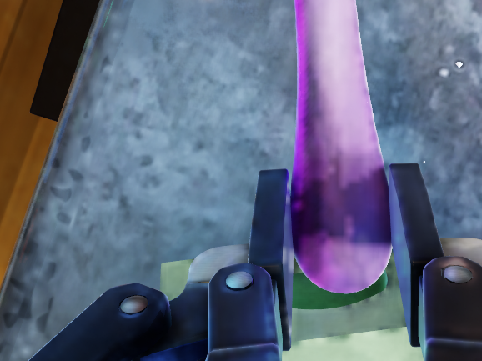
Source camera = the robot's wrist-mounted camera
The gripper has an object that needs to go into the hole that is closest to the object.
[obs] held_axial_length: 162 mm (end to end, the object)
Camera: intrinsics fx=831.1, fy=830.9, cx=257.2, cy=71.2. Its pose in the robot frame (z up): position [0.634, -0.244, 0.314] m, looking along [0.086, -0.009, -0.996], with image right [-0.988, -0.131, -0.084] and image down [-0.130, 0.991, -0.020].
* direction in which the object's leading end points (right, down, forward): [0.11, 0.95, 0.28]

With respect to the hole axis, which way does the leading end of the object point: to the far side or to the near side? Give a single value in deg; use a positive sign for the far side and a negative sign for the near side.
-13.6

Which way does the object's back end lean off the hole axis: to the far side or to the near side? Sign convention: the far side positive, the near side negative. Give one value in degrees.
13.6

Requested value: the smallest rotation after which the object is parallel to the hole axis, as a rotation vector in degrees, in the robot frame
[-13, -3, 0]
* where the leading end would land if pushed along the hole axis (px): (349, 302)

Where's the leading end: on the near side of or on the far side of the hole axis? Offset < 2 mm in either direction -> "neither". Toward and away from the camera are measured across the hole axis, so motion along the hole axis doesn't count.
near side

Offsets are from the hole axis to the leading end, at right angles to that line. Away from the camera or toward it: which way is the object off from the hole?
toward
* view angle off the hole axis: 45.3 degrees
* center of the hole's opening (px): (329, 288)

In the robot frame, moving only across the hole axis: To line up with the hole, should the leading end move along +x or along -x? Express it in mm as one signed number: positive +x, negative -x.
5.1

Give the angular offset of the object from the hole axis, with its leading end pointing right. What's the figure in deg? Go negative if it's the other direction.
0.1

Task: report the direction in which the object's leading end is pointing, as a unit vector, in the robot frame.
[-0.21, 0.93, -0.30]
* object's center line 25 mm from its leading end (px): (339, 191)
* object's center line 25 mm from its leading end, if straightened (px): (341, 205)
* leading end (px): (348, 287)
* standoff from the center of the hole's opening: 4.9 mm
